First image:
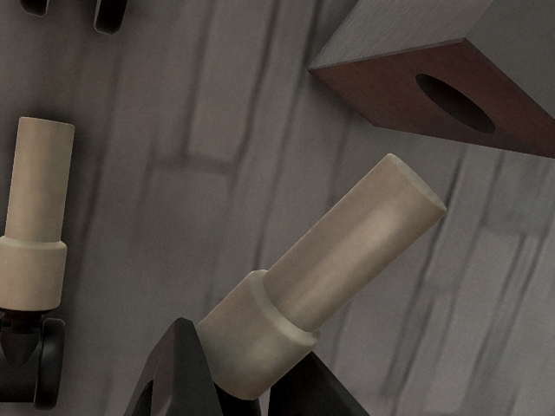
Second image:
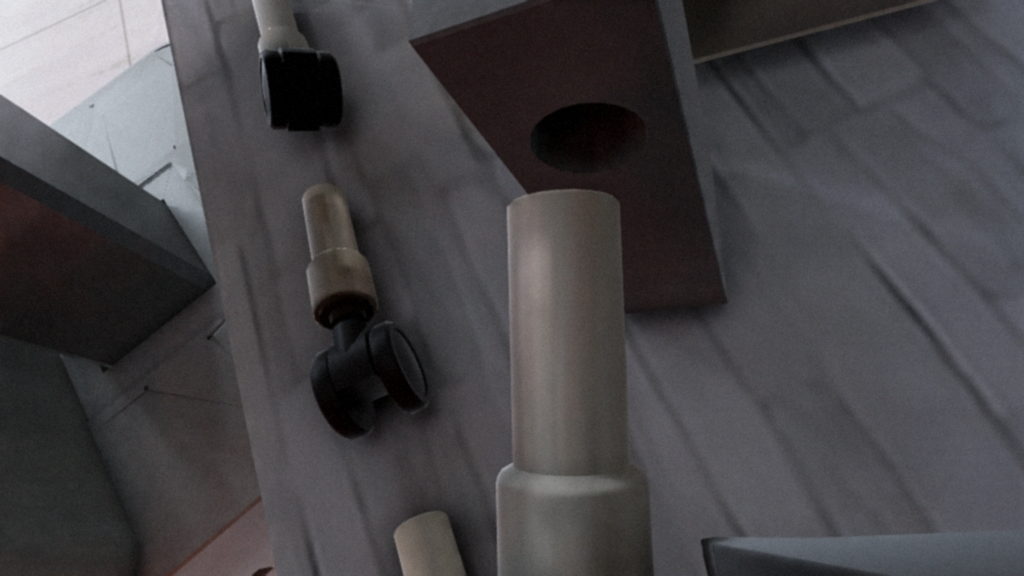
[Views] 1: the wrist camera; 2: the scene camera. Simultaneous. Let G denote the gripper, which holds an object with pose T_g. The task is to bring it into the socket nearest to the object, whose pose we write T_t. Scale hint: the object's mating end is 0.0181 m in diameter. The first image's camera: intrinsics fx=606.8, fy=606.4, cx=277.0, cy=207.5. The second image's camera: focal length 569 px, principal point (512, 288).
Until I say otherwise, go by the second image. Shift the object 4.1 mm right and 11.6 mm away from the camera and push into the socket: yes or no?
No. Tilt the object's rear end 15.1 degrees toward the camera, pivoting on its leading end. Then make that move, and guide it straight in.
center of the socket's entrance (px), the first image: (454, 104)
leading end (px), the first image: (419, 181)
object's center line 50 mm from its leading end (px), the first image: (245, 344)
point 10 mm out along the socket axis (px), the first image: (424, 142)
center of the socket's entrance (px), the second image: (588, 141)
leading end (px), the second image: (562, 203)
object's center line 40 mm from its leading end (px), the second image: (572, 495)
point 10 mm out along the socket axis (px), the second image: (589, 192)
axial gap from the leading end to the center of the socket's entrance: 18.4 mm
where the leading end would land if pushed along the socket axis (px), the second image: (561, 97)
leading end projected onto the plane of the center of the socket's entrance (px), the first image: (480, 103)
